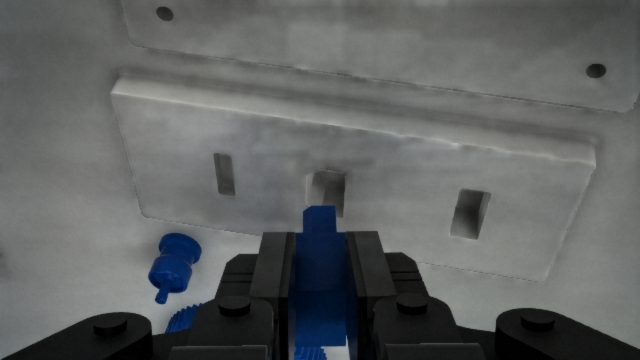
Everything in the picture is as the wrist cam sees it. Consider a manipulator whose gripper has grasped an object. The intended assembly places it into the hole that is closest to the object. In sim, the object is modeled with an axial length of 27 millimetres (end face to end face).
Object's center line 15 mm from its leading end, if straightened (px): (306, 279)
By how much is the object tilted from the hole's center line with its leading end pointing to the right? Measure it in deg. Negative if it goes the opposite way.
-11
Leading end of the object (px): (318, 228)
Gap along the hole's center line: 14.4 mm
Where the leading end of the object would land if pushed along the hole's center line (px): (329, 185)
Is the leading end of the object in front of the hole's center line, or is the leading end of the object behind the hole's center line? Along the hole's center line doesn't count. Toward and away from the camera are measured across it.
In front
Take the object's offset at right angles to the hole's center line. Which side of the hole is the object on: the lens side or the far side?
the lens side
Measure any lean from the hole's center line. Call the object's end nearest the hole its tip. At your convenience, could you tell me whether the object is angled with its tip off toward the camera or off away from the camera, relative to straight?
Away
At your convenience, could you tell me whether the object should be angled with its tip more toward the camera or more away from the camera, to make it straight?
Toward
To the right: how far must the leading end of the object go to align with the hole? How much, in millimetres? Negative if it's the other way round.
-0.4
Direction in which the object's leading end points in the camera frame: [-0.02, -0.70, 0.72]
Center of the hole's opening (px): (325, 193)
